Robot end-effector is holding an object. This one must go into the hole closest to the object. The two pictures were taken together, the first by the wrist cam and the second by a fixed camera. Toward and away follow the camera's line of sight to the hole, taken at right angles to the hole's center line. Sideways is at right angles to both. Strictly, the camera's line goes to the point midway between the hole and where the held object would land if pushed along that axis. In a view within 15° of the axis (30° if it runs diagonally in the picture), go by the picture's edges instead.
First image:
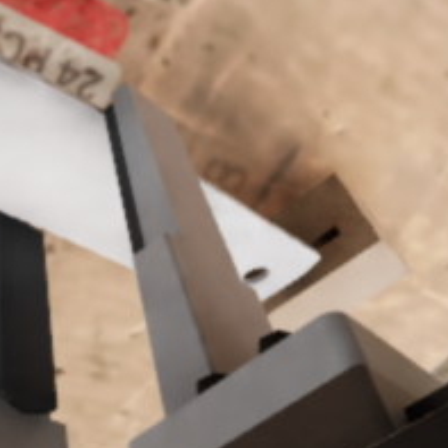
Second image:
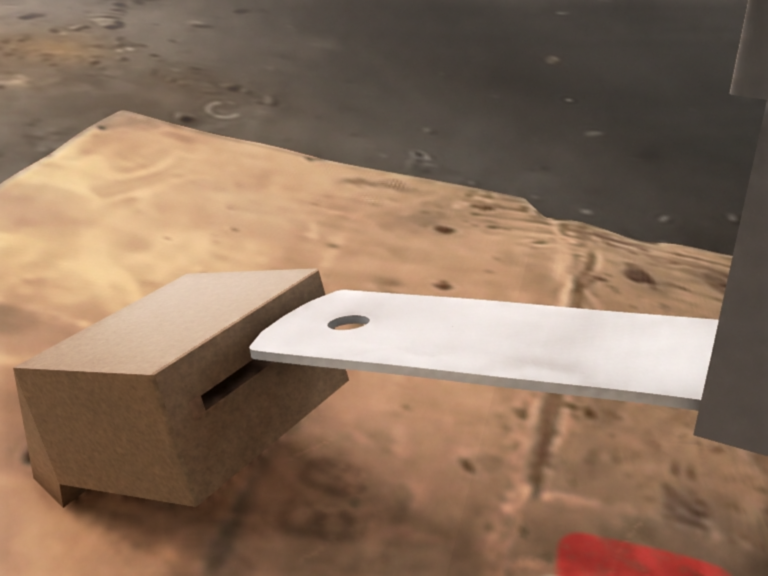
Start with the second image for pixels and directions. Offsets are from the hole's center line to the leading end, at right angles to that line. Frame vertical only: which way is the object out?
Toward the top

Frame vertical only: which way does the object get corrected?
Toward the bottom

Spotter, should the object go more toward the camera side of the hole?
Yes

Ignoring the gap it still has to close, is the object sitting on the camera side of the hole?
No

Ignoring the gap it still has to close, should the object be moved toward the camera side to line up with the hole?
Yes

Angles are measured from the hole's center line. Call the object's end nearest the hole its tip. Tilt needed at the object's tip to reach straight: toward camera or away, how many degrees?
Away, 5.8°

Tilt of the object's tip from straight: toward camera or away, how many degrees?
Toward, 5.8°

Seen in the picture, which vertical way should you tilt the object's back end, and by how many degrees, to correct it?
Up, 4.4°

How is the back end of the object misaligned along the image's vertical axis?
Tilted down

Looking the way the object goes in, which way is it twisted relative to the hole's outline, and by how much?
Clockwise, 3.4°

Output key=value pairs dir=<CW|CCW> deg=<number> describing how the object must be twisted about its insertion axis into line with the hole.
dir=CCW deg=3.4

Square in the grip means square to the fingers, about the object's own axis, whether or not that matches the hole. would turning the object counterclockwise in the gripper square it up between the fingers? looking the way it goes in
yes

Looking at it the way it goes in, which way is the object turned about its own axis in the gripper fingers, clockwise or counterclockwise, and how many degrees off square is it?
1.8° clockwise

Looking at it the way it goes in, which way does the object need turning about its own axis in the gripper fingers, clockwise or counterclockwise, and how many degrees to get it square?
1.8° counterclockwise
